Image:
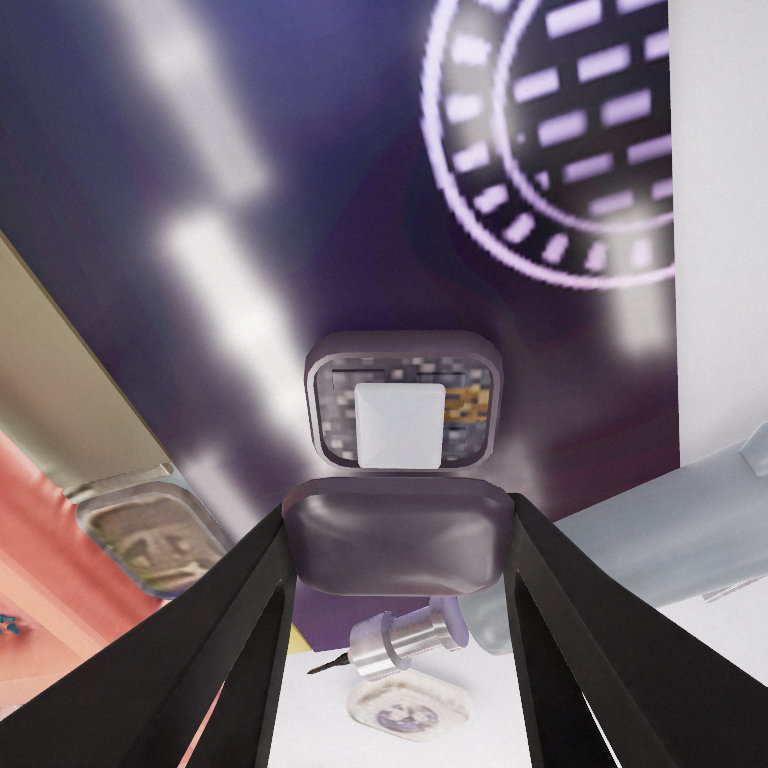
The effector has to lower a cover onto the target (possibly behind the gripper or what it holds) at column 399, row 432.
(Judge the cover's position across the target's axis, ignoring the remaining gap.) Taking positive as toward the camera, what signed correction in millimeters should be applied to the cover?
+3.3 mm
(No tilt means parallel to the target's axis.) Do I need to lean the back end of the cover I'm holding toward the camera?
Yes.
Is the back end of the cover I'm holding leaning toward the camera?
No.
